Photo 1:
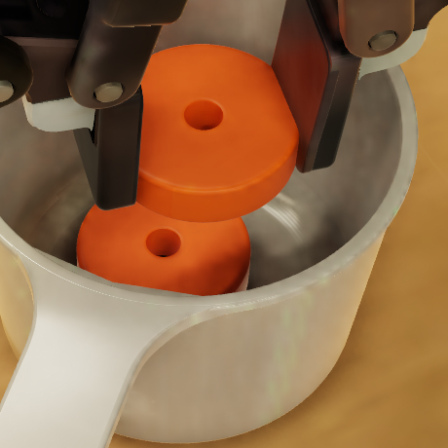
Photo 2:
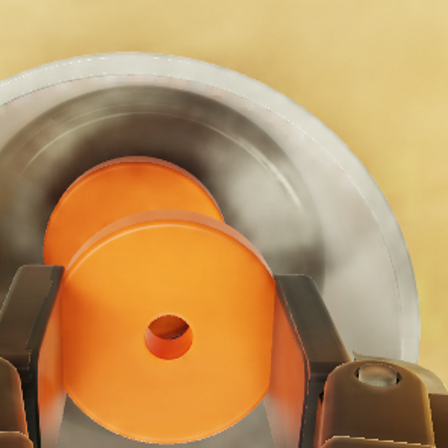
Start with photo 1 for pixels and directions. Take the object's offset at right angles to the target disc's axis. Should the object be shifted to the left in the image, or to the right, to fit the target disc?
It should be shifted to the left.
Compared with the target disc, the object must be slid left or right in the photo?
Left
